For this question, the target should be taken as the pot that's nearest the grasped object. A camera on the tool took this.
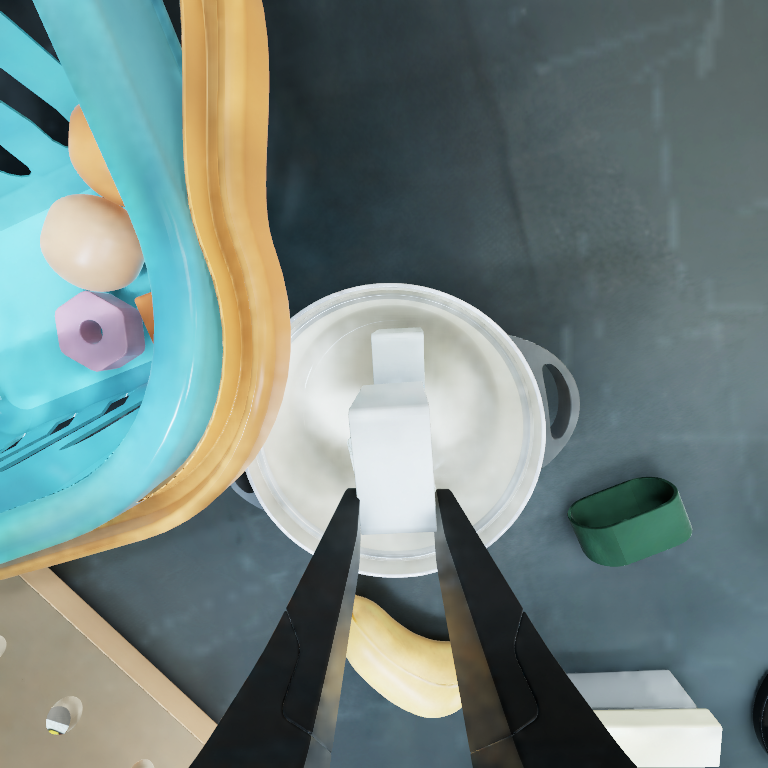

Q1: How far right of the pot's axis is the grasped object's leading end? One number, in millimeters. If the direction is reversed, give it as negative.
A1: 2.5
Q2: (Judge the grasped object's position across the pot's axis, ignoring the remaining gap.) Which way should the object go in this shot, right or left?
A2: It should go left.
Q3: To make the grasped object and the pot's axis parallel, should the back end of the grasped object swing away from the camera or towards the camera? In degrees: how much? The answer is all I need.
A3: Towards, 1°
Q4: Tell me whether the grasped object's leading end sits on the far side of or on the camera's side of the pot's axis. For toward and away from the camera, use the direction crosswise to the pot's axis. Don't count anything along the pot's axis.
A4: Camera's side
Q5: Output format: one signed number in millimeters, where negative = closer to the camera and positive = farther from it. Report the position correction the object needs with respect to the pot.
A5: 4.8
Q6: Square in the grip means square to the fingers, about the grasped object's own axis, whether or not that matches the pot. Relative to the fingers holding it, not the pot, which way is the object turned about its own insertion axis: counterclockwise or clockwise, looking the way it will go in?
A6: Counterclockwise
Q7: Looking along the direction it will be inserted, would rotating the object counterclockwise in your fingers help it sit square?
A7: No
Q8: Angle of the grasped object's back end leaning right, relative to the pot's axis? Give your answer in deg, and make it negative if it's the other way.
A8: 0
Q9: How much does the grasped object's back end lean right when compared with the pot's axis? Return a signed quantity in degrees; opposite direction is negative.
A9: 0
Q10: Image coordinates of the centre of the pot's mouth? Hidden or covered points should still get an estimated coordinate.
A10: (388, 441)
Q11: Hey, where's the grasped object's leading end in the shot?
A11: (396, 430)
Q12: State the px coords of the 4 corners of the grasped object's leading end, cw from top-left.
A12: (363, 384), (421, 380), (427, 474), (372, 477)
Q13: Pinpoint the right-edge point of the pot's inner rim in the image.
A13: (539, 459)
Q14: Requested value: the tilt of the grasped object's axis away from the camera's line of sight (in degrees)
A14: 18°
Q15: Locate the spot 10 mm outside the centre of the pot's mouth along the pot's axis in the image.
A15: (386, 451)
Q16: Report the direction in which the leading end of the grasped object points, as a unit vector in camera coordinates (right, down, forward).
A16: [0.05, -0.19, 0.98]
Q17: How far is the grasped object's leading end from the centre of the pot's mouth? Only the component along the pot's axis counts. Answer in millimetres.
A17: 0.3 mm
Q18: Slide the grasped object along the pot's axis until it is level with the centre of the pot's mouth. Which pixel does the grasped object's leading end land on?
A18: (396, 430)
